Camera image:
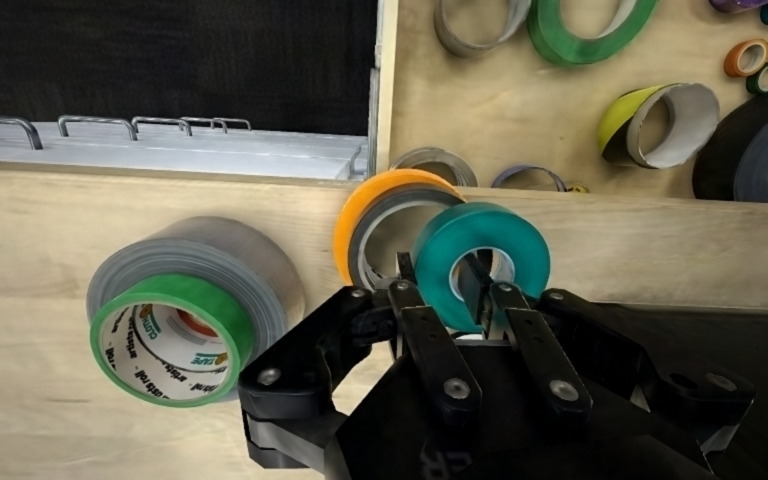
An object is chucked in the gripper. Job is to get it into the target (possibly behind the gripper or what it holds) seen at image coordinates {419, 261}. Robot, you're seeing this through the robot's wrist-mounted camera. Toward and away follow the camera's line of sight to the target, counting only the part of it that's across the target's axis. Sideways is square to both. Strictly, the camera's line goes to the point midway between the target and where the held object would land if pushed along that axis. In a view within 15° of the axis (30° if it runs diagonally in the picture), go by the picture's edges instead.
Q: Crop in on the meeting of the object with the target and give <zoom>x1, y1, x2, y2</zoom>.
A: <zoom>280, 110, 650, 480</zoom>
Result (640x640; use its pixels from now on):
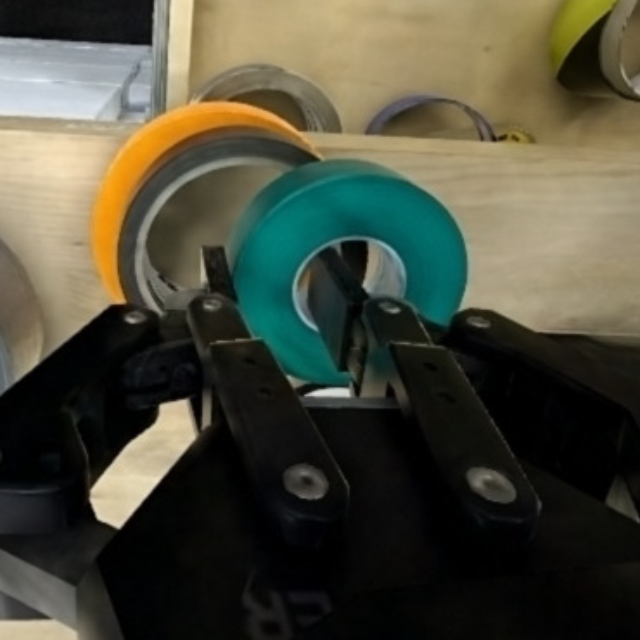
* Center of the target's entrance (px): (241,262)
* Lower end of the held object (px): (331,261)
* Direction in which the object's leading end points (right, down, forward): [-0.01, -0.36, 0.93]
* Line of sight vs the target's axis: 26°
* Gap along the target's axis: 16 mm
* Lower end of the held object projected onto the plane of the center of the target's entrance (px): (319,243)

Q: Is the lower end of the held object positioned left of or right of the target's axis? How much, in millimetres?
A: Right, 29 mm

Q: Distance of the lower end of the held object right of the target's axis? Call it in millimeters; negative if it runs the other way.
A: 29

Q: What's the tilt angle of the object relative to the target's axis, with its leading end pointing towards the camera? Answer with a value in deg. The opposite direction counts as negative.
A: 0
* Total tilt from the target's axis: 1°
